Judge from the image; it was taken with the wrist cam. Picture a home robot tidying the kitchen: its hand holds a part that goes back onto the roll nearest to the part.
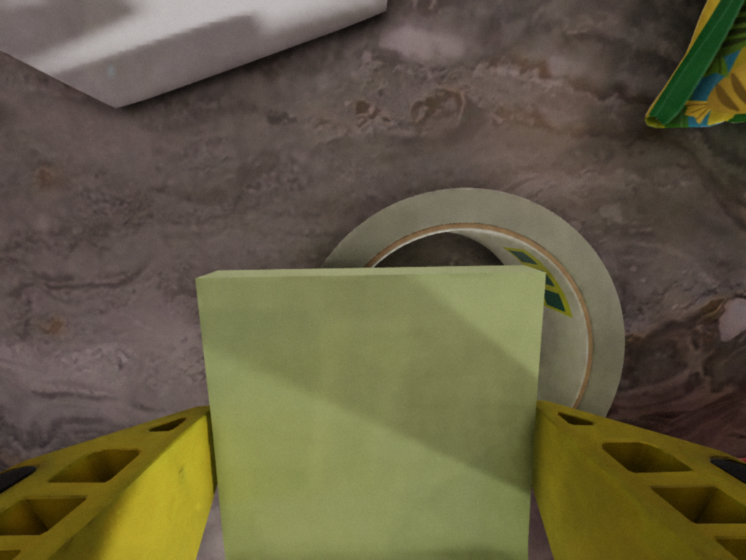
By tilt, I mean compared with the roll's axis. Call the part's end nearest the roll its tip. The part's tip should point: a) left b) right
a
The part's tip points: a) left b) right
b
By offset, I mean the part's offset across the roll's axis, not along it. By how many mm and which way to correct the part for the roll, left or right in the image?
28 mm right
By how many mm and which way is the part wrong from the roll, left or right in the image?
28 mm left
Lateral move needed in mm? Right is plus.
28 mm
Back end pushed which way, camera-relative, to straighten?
Toward the camera.
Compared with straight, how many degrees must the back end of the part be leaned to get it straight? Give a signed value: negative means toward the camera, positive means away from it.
-3°
